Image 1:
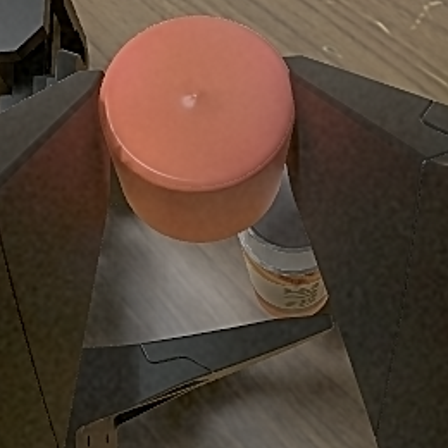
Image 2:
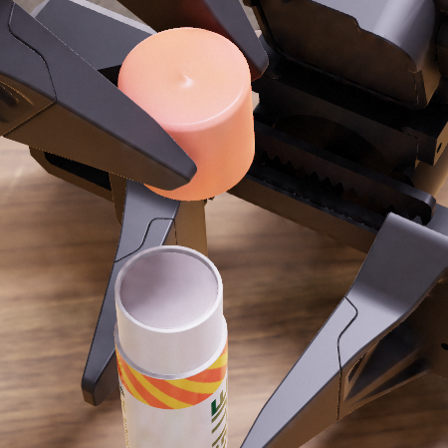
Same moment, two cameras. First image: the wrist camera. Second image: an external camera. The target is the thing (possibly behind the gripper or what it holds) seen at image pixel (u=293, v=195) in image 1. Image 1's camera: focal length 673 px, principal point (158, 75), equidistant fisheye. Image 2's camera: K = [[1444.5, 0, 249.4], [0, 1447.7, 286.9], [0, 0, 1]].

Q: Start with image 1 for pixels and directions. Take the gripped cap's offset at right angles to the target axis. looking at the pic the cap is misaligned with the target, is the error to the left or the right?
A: to the left
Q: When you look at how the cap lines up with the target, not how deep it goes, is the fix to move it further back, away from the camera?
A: Yes
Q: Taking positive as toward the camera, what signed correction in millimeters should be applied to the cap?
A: -1.6 mm
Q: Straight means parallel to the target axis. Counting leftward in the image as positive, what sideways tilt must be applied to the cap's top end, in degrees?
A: 6°
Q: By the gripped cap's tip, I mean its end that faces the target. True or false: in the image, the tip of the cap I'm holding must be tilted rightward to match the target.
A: True
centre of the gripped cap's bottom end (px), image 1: (200, 164)
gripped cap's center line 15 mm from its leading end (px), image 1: (198, 125)
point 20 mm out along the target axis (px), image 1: (293, 161)
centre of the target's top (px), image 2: (168, 287)
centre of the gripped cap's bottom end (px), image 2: (191, 148)
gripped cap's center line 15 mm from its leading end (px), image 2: (187, 105)
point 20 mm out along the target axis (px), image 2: (165, 233)
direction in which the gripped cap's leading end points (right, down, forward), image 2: [0.03, 0.51, 0.86]
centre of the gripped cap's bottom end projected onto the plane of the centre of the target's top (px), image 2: (194, 235)
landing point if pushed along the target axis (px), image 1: (219, 215)
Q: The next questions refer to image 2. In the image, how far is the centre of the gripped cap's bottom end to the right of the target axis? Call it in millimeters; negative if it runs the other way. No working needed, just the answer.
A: +6.4
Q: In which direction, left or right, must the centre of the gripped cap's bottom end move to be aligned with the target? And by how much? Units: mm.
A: 6.4 mm left
